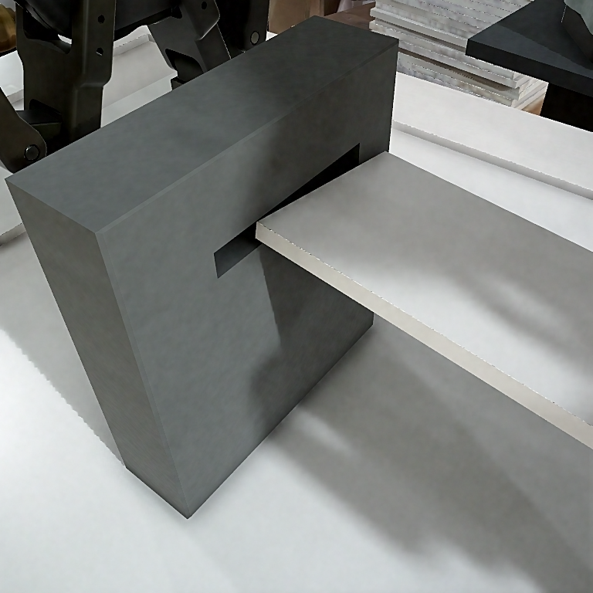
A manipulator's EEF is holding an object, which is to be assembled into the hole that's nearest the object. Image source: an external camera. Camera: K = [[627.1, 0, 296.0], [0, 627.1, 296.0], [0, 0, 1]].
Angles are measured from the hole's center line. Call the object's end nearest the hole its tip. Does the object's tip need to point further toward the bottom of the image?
Yes
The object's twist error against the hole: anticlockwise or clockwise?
The twist error is clockwise.
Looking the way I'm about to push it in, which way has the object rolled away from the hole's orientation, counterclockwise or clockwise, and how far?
Clockwise, 8°.
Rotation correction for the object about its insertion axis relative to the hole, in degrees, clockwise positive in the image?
-8
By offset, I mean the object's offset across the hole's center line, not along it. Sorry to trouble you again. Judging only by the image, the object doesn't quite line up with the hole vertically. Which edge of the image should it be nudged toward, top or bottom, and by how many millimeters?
Bottom, 7 mm
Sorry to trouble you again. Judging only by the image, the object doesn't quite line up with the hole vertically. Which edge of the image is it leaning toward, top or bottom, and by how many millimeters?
Top, 7 mm
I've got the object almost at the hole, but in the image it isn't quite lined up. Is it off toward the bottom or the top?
top
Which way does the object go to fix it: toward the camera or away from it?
Toward the camera, 10 mm.
